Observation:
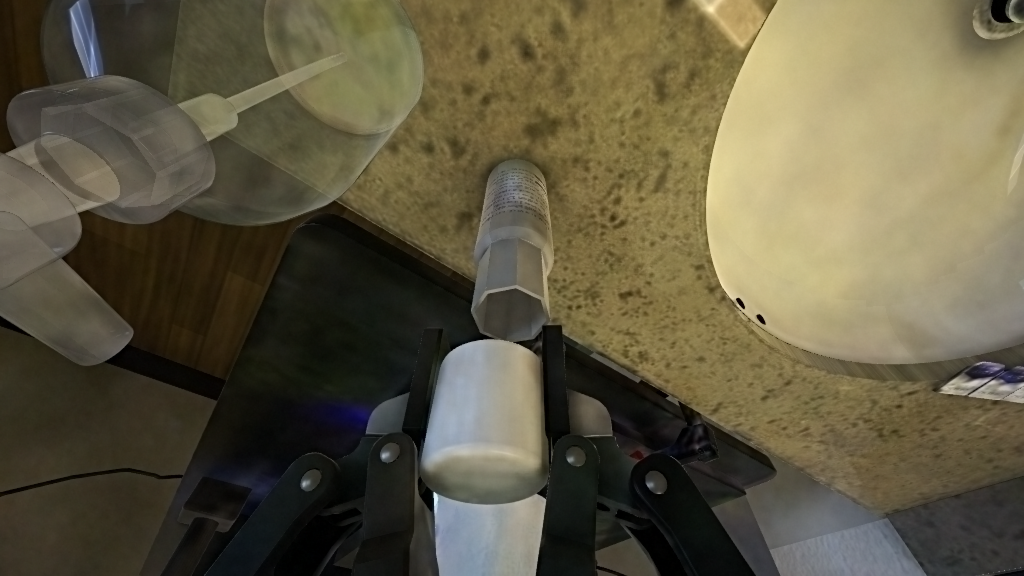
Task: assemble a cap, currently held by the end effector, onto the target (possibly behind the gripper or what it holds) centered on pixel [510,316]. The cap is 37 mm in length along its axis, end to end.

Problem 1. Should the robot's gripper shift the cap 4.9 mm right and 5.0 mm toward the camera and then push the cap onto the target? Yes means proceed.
Yes. It's already straight, so go ahead.
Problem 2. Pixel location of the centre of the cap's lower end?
[493, 370]
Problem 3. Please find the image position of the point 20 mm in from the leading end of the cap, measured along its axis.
[490, 425]
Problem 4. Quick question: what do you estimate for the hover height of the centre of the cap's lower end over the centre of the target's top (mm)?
22.2 mm
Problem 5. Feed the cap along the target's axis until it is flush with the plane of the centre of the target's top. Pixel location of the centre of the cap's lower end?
[497, 325]
